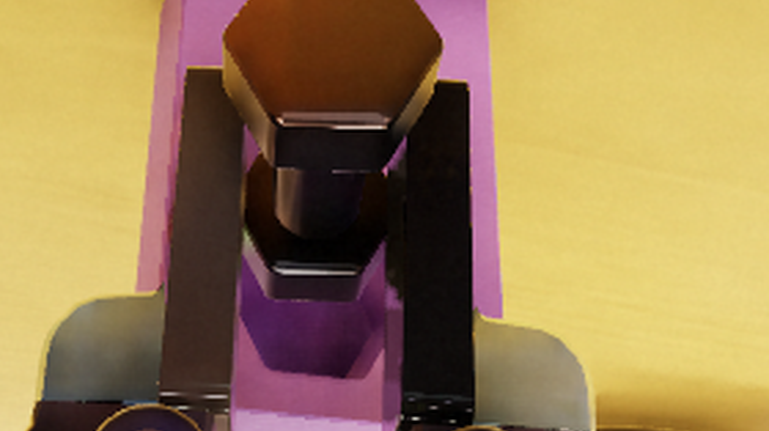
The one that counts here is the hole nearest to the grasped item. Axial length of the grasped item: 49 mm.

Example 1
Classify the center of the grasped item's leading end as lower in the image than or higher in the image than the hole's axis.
Higher
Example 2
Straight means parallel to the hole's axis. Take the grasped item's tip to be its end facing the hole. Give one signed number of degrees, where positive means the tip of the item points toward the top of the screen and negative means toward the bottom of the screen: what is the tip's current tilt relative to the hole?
-2.9
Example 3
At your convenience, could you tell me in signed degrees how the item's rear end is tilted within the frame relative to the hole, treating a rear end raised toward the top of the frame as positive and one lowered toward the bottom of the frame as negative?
+2.9°
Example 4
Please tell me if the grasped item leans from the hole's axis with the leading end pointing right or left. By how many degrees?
Right, 14.3 degrees
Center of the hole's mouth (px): (317, 288)
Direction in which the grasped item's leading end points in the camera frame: [0.00, 0.49, 0.87]
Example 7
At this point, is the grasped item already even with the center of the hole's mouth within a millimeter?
No
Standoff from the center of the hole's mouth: 13.8 mm
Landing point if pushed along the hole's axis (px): (284, 269)
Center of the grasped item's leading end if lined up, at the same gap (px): (348, 256)
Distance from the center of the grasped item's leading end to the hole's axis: 5.4 mm
